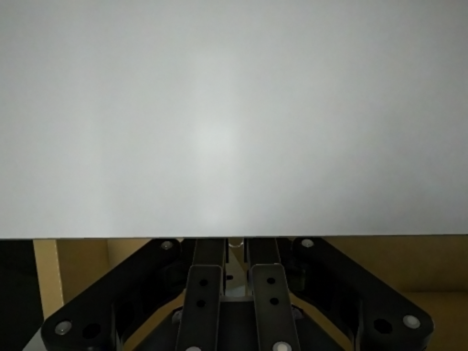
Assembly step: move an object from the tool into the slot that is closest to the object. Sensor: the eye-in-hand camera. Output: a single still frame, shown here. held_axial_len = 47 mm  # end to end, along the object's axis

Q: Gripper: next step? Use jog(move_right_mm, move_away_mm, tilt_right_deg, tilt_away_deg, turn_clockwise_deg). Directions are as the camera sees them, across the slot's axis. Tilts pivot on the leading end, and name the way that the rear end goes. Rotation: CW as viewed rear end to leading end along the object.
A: jog(-9.4, 5.9, 0, 9, 0)
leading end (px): (235, 247)
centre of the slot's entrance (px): (219, 277)
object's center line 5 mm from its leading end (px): (235, 240)
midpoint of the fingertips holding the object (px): (235, 200)
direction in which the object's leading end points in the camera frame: [0.00, 0.93, 0.38]
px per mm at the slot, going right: 1.7
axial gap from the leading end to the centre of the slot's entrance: 21.7 mm
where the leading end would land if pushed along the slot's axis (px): (235, 282)
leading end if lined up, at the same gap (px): (219, 243)
